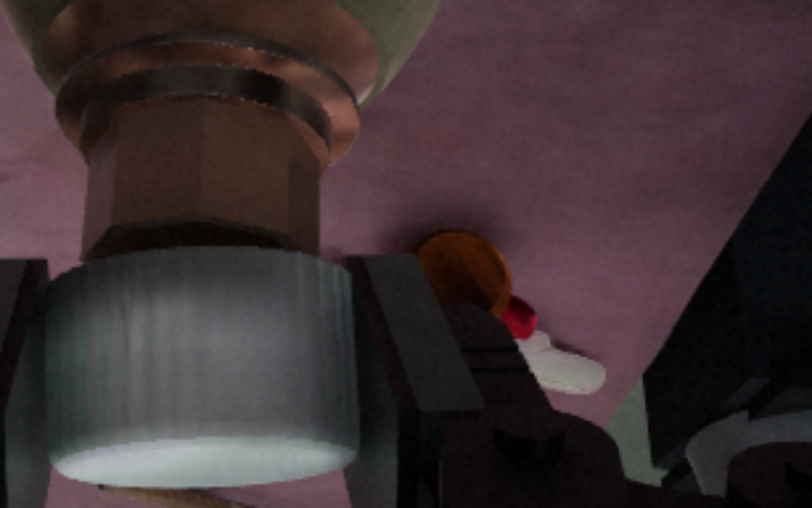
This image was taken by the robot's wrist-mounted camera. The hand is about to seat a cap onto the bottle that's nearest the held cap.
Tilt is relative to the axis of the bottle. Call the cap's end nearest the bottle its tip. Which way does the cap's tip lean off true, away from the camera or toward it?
Toward
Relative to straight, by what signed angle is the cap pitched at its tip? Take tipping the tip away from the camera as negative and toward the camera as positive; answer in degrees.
+9°
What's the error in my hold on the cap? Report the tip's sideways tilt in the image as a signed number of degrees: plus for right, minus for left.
-5°
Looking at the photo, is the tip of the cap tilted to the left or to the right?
To the left.
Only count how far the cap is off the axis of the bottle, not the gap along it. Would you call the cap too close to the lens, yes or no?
Yes
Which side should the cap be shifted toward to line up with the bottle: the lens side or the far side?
the far side
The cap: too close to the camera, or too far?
Too close
